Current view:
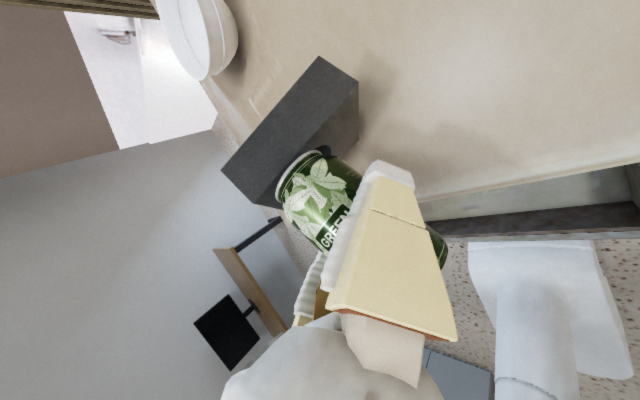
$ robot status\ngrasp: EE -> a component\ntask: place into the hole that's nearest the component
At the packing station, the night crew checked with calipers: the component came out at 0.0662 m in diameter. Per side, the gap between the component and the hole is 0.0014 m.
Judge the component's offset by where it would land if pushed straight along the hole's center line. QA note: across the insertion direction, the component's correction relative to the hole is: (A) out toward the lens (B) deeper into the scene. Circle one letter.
B
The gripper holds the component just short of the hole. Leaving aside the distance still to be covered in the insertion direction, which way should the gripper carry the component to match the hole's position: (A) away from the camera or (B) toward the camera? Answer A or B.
A
